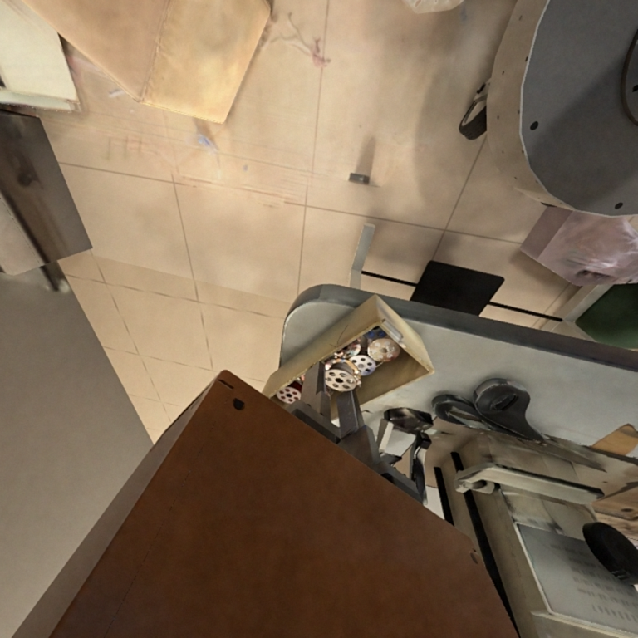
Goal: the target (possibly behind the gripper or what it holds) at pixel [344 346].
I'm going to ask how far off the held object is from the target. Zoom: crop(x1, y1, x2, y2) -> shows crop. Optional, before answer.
crop(300, 320, 400, 420)
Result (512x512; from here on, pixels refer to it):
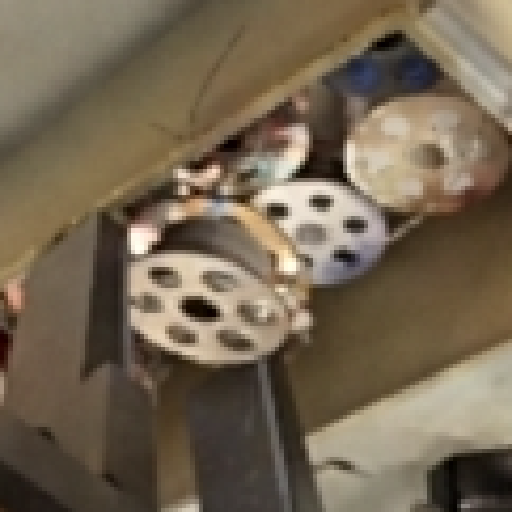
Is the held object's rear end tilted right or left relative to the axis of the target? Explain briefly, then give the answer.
Leading end at x=213, y=249
10 mm back along its center line: x=200, y=303
If it were straight, that would be at x=208, y=300
The difference has a component of 7.6 px left
At about 6.9 px/mm, that's 7.6 / 6.9 = 1.1 mm
Its rear end leans asin(1.1 / 10) = 6° that way, so its leading end points right
Answer: left
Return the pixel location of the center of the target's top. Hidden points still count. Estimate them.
x=228, y=137
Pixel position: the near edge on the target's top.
x=235, y=76
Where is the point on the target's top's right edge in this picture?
x=308, y=146
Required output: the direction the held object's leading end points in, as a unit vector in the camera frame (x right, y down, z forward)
[0.27, -0.64, 0.72]
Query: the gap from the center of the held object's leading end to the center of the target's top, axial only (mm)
23.4
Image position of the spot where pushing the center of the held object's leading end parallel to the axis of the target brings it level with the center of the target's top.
x=224, y=145
